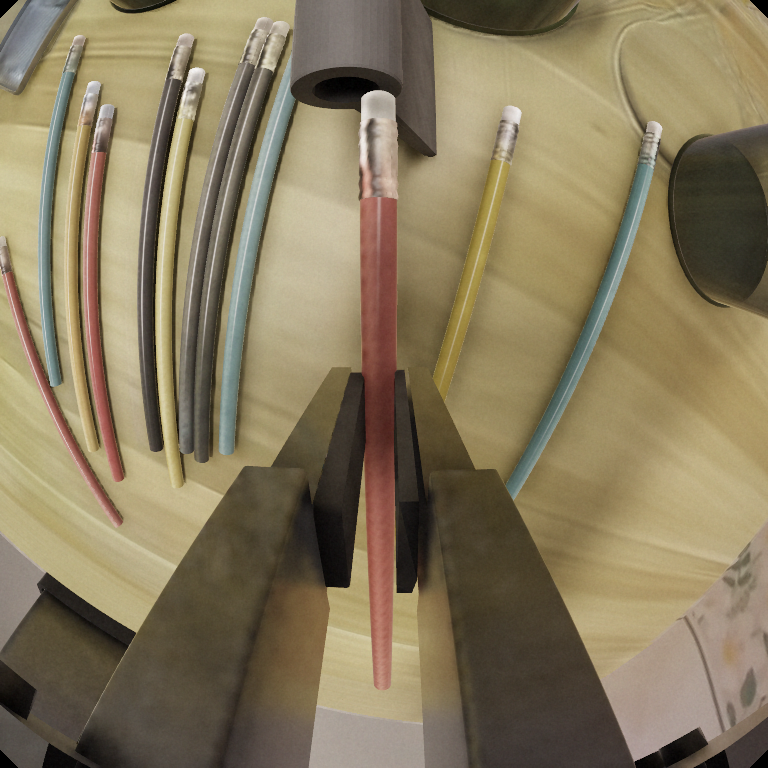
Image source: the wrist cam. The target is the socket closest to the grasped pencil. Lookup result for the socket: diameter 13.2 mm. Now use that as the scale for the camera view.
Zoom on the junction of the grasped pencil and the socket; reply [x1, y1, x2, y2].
[270, 20, 490, 240]
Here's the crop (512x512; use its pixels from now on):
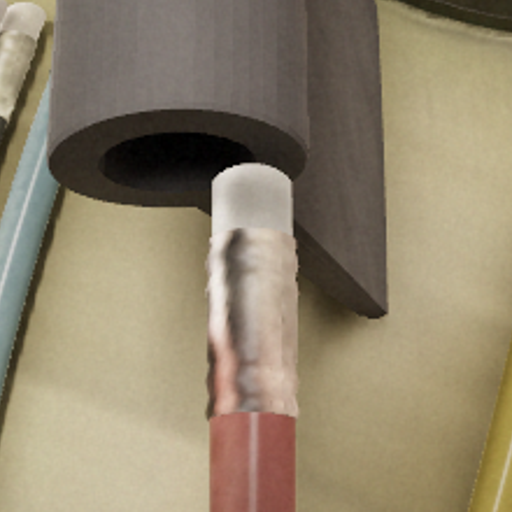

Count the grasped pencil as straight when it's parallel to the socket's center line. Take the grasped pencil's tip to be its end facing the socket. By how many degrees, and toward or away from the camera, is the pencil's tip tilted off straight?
3 degrees, away from the camera.

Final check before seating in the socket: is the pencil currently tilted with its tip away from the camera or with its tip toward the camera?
It is tilted with its tip 3° away from the camera.

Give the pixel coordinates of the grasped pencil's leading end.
[252, 176]

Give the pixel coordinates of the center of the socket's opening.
[177, 164]

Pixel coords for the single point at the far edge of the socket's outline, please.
[180, 192]

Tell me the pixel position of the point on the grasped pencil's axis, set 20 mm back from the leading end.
[252, 386]

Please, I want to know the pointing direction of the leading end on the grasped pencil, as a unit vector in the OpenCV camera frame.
[0.00, -0.95, -0.30]

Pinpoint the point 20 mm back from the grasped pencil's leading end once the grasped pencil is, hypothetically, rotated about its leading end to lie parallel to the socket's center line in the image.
[253, 389]

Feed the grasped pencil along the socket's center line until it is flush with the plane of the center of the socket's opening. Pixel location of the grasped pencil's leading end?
[251, 164]
